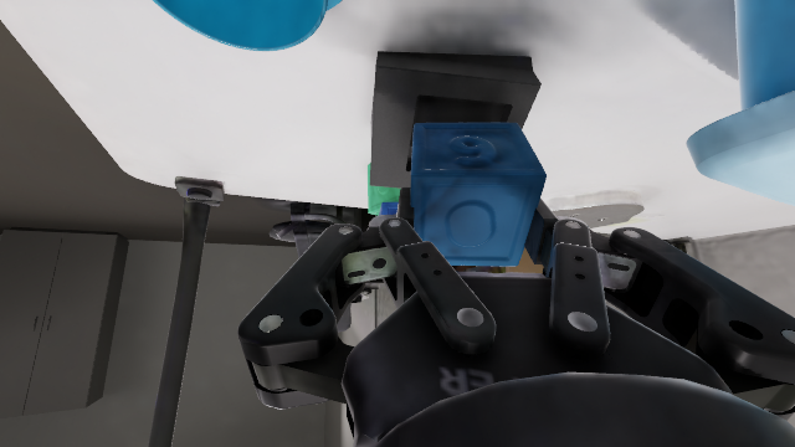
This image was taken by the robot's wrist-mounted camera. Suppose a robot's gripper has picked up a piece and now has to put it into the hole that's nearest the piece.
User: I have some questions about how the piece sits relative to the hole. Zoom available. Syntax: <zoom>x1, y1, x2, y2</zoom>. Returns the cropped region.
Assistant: <zoom>350, 80, 570, 300</zoom>
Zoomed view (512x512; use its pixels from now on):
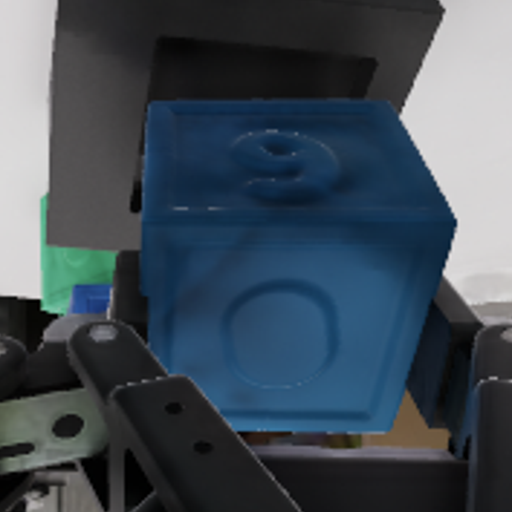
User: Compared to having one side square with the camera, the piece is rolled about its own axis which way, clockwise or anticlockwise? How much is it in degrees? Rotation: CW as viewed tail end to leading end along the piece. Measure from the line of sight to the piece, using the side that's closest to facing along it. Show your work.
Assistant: Across its leading end, its midline runs from (146, 201) to (367, 202)
Square to the camera, that would run from (149, 224) to (369, 177)
So it's rolled about 15° clockwise
Answer: clockwise, 15°
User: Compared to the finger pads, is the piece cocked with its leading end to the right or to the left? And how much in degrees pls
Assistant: right, 1°
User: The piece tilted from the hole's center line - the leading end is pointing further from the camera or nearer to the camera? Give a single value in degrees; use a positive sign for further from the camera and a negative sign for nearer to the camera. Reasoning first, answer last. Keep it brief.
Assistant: Leading end at (256, 201)
50 mm back along its center line: (279, 327)
If it were straight, that would be at (283, 351)
The difference has a component of 22.3 px nearer to the camera
At about 3.24 px/mm, that's 22.3 / 3.24 = 6.9 mm
Its tail end leans asin(6.9 / 50) = 8° that way, so its leading end points further from the camera
Answer: +8
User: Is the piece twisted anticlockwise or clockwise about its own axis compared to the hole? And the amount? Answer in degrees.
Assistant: anticlockwise, 8°
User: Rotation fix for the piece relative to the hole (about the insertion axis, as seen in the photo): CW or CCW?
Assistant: CW
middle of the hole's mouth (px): (243, 142)
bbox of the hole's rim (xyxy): [128, 33, 380, 230]
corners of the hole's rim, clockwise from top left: (156, 33), (380, 58), (312, 230), (128, 212)
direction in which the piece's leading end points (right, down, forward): [0.06, -0.64, 0.77]
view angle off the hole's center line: 34°
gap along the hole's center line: 27.0 mm
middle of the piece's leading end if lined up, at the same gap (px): (253, 202)
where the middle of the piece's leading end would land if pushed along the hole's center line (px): (245, 141)
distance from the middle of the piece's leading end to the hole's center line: 0.6 mm
